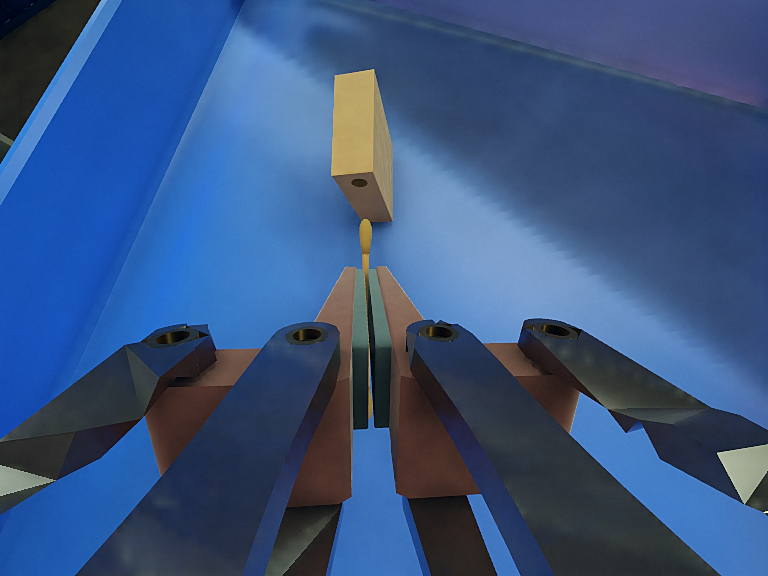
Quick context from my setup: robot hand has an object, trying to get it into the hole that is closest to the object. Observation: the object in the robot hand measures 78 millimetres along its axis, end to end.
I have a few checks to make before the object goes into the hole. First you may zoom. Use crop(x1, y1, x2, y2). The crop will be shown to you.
crop(300, 150, 470, 320)
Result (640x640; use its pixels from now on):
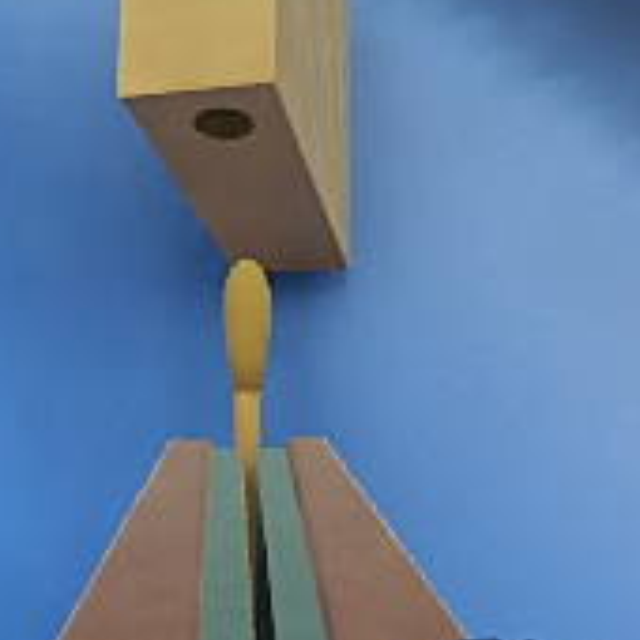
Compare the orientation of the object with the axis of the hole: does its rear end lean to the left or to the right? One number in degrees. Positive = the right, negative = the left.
1.3
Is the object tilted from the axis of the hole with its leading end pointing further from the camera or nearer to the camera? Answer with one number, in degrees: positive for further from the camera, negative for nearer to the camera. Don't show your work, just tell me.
-11.3
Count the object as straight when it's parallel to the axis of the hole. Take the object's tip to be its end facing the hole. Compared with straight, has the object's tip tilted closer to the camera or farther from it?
Closer to the camera.
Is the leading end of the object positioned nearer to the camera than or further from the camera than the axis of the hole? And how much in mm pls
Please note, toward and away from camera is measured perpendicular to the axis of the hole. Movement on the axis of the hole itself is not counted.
3.9 mm further
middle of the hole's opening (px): [223, 124]
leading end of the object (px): [246, 261]
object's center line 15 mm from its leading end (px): [247, 409]
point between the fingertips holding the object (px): [248, 546]
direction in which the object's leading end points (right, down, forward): [0.00, -1.00, -0.03]
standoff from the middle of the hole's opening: 12.7 mm
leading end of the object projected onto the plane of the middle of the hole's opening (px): [248, 144]
